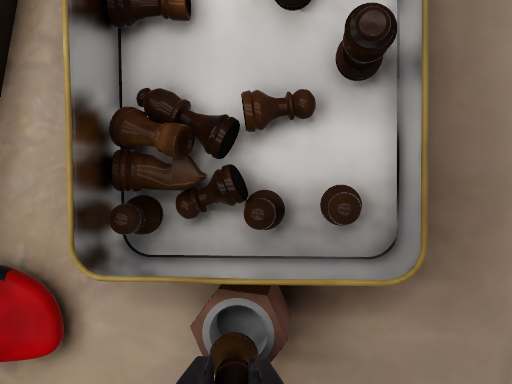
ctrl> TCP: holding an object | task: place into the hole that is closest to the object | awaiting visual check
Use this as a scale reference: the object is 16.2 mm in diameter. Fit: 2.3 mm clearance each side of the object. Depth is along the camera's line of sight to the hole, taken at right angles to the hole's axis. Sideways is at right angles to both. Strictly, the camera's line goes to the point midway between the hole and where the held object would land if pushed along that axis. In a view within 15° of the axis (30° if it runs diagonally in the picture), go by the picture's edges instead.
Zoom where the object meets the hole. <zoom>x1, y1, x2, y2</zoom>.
<zoom>180, 244, 320, 384</zoom>
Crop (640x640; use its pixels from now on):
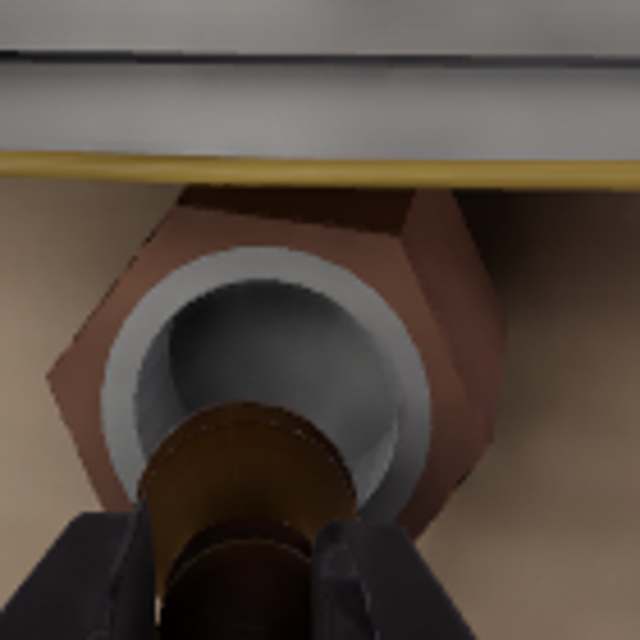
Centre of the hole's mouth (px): [265, 411]
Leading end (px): [245, 497]
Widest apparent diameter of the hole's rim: 269 px
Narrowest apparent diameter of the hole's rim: 257 px
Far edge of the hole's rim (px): [213, 530]
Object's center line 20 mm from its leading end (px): [248, 612]
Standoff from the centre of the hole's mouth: 9.2 mm
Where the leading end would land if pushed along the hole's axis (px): [264, 454]
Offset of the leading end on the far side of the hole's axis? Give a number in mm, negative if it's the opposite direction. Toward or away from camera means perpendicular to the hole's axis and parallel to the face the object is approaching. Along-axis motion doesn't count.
3.1
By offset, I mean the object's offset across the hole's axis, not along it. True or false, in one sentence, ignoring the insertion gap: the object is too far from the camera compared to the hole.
True, it is too far from the camera.
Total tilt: 9.5°
